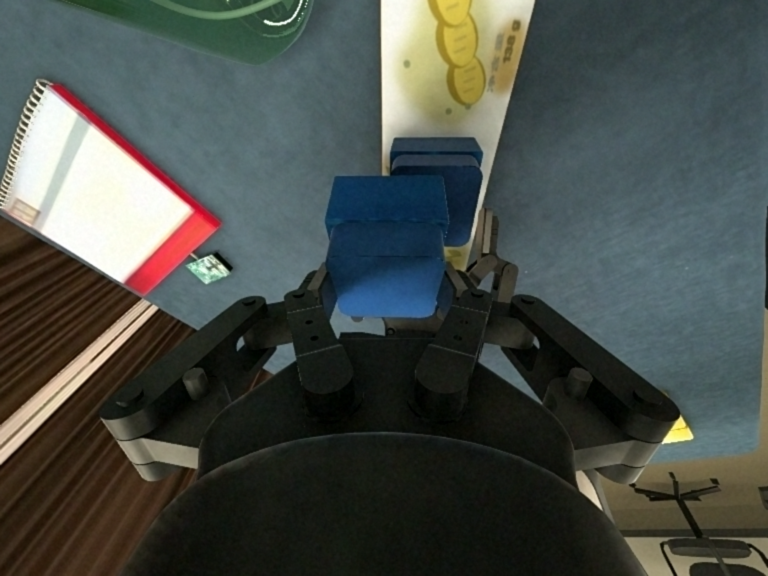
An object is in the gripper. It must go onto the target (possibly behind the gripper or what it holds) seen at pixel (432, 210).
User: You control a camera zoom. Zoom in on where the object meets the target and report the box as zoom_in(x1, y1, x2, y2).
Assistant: zoom_in(250, 40, 550, 340)
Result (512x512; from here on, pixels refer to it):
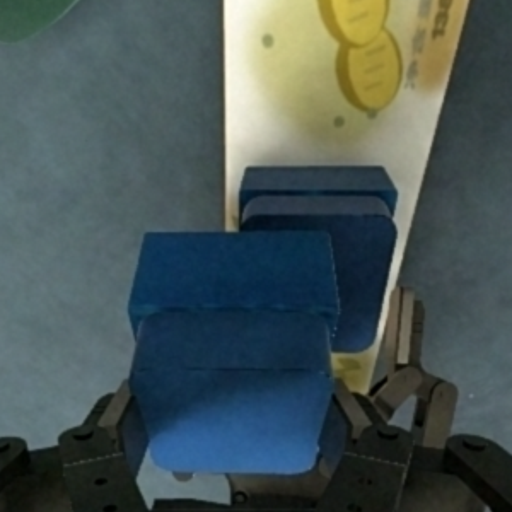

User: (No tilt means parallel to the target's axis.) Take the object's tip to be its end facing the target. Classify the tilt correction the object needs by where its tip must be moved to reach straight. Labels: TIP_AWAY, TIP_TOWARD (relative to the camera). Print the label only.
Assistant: TIP_AWAY

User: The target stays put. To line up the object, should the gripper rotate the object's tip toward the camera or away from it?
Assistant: Rotate the tip 14° away from the camera.

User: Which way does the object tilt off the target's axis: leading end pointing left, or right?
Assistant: Left

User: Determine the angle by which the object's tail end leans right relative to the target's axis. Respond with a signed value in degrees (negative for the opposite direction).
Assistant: 4

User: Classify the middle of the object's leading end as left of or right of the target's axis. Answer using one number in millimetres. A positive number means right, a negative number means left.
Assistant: -29

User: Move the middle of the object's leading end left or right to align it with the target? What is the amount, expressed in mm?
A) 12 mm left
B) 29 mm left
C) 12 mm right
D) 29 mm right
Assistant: D

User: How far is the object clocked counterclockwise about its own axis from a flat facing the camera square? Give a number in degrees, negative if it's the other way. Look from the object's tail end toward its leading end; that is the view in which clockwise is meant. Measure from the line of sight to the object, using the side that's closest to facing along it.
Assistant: 2

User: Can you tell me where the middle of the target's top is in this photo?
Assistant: (311, 290)

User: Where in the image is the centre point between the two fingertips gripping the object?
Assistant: (233, 407)

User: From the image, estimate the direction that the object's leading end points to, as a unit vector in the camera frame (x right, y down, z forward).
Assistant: [0.03, -0.83, 0.56]

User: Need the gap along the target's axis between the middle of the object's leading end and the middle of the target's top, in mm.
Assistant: 11 mm

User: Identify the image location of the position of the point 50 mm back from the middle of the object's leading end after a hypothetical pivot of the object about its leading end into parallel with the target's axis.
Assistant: (222, 378)

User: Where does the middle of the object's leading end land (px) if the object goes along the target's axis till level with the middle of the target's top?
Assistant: (239, 292)
